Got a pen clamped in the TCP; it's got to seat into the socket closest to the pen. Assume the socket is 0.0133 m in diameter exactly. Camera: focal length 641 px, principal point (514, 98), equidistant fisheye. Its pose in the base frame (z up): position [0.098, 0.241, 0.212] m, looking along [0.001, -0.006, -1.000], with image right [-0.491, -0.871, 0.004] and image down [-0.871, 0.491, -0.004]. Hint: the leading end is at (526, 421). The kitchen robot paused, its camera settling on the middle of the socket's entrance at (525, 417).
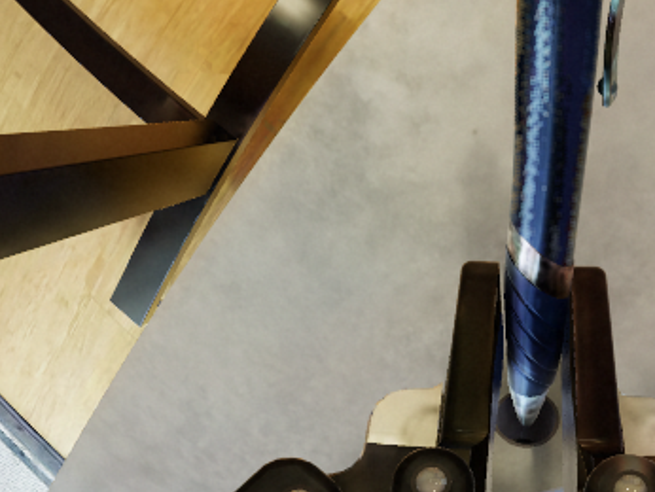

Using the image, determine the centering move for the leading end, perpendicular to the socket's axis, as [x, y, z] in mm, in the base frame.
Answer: [0.8, -0.4, -1.3]
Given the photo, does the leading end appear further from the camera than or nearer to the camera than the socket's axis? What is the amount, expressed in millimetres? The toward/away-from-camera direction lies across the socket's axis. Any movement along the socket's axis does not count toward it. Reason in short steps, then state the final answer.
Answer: Leading end at (526, 421), socket at (525, 417)
Gap along the axis ≈ 1.5 mm
Pushed straight in, it lands at (526, 424)
Its miss has a component of 6.2 px nearer to the camera
Scale that way ≈ 3.87 px/mm
Offset = 6.2 / 3.87 = 1.6 mm
=> 1.6 mm nearer
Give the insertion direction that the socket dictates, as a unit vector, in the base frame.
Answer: [-0.70, 0.44, -0.57]
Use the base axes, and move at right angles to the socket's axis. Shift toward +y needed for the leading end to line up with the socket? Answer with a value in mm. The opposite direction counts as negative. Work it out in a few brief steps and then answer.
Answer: Move to the right ≈ -0.3 mm, along [-0.58, -0.81, 0.08]
Move further from the camera ≈ 1.6 mm, along [0.42, -0.38, -0.82]
y: -0.3 × -0.81 + 1.6 × -0.38 = -0.4 mm
=> -0.4
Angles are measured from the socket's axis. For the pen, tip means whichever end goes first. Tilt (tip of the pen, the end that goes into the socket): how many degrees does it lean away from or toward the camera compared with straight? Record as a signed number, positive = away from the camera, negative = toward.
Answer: -7°
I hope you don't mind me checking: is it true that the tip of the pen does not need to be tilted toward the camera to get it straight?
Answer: Yes
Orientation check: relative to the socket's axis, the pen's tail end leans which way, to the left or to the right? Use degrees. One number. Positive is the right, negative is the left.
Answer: -1
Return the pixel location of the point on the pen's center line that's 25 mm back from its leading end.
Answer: (533, 349)
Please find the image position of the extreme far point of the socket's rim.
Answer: (529, 392)
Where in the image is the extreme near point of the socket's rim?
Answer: (522, 444)
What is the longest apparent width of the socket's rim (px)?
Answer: 60
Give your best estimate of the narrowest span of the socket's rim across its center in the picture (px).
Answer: 51
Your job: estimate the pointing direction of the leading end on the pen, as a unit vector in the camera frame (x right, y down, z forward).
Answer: [-0.04, 0.89, 0.45]
